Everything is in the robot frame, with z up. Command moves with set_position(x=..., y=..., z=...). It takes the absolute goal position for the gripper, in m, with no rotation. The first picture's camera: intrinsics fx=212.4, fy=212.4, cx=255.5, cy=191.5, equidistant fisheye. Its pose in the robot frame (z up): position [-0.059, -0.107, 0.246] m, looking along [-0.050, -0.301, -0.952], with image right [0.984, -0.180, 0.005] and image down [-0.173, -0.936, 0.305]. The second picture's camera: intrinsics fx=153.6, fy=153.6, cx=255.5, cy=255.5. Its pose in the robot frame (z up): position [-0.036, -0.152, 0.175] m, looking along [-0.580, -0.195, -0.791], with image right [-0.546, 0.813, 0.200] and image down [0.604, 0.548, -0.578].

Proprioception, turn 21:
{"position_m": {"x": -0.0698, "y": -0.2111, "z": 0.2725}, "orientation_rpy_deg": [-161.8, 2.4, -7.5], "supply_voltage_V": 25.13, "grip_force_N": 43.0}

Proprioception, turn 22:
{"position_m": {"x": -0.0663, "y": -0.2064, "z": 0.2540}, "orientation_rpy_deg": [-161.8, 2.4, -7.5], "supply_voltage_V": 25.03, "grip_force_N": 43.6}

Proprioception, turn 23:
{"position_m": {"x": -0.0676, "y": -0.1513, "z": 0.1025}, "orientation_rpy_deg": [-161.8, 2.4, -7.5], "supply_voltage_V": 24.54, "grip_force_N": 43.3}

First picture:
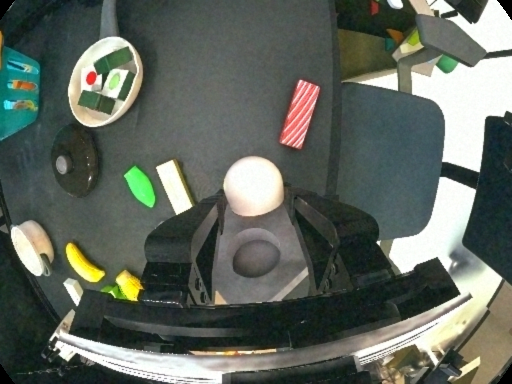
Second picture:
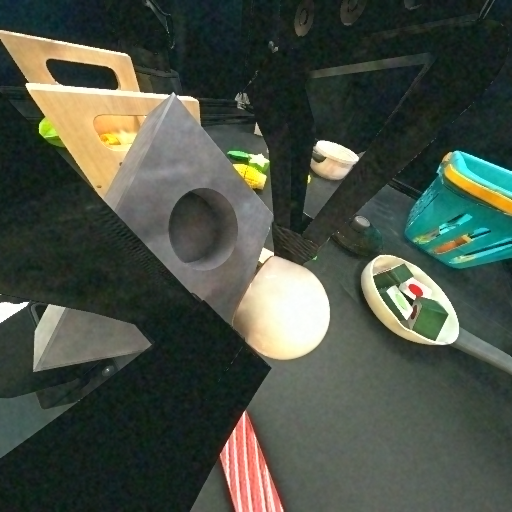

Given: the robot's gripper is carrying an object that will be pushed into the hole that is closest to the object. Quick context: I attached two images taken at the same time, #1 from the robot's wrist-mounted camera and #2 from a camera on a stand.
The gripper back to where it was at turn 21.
set_position(x=-0.0698, y=-0.2111, z=0.2725)
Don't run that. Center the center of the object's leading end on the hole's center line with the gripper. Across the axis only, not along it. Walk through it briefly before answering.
Now at {"x": -0.0676, "y": -0.1513, "z": 0.1025}
Move by {"x": -0.0098, "y": -0.0112, "z": 0.0190}
x: -0.0676 - 0.0098 = -0.0774
y: -0.1513 - 0.0112 = -0.1625
z: 0.1025 + 0.0190 = 0.1215
Final answer: set_position(x=-0.0774, y=-0.1625, z=0.1215)
